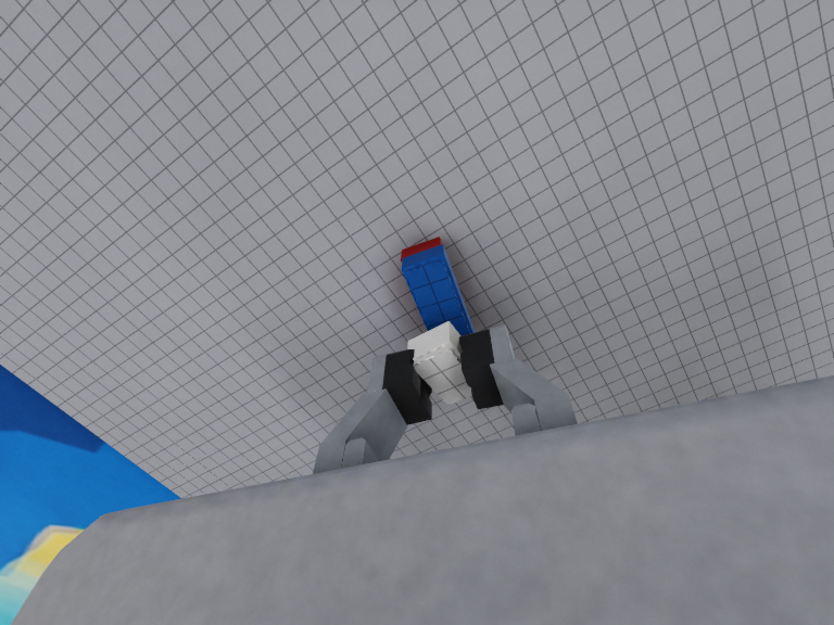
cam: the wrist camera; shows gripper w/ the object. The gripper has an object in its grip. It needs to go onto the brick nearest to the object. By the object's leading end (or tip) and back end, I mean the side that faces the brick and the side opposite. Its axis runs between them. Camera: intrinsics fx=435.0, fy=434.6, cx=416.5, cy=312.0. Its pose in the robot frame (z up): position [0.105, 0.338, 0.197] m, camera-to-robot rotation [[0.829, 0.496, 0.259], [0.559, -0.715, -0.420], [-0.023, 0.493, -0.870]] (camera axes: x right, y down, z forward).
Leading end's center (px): (447, 354)
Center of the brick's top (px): (445, 321)
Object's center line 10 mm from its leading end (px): (448, 375)
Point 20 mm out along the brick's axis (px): (447, 352)
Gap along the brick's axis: 16 mm
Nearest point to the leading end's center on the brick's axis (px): (446, 346)
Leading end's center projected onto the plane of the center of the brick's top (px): (445, 328)

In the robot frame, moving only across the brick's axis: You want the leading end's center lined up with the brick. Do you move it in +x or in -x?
-x

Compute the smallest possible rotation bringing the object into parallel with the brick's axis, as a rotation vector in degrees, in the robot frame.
[-7, -4, 0]

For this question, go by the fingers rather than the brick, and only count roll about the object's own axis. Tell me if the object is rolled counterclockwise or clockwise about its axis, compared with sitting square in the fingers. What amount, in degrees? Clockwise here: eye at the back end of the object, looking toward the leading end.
Counterclockwise, 14°

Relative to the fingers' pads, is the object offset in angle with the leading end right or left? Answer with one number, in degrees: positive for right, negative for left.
0

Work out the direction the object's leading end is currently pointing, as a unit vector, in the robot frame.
[-0.08, 0.12, -0.99]

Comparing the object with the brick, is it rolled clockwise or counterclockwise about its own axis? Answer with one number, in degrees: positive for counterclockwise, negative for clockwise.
13

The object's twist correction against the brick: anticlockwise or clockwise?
The twist correction is clockwise.

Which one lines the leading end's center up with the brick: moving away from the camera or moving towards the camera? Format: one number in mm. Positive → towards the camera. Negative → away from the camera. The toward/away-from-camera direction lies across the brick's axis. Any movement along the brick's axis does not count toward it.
3

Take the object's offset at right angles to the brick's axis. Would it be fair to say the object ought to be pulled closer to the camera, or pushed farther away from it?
pulled

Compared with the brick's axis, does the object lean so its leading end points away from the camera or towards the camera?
Towards

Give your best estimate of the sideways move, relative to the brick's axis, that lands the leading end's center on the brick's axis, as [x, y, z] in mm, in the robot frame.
[-2.0, 2.5, 0.0]

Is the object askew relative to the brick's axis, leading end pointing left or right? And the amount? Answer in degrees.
Right, 1°

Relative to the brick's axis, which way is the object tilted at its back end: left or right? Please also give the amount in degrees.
Left, 1°
